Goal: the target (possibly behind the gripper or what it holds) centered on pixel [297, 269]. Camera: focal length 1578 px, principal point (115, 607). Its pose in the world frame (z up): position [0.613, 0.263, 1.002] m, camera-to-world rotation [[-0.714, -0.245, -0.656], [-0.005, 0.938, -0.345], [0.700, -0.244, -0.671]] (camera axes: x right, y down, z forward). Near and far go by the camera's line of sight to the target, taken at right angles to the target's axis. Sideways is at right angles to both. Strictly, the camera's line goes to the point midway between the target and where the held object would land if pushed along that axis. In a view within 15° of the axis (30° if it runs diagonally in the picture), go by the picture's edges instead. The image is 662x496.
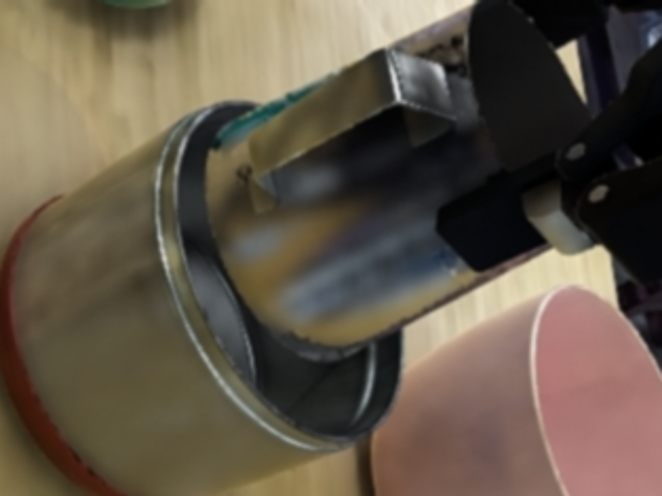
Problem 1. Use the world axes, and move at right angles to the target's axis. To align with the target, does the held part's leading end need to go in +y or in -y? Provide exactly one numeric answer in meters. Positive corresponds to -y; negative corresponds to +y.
-0.0033
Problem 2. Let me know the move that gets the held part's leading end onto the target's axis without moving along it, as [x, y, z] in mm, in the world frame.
[-10.5, 3.3, 0.0]
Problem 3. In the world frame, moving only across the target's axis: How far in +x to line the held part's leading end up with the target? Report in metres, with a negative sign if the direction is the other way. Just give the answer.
-0.0105
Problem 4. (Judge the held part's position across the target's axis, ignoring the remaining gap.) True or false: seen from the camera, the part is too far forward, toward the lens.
True
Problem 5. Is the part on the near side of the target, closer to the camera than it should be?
Yes
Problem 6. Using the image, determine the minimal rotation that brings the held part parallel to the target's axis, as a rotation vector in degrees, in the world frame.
[0, 1, 0]
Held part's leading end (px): (290, 240)
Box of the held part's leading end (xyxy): [204, 118, 367, 363]
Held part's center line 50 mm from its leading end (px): (426, 171)
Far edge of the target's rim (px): (374, 229)
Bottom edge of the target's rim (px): (371, 427)
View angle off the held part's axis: 59°
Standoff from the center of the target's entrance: 0.0057 m
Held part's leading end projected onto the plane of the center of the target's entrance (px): (275, 247)
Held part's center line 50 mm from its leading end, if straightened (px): (425, 170)
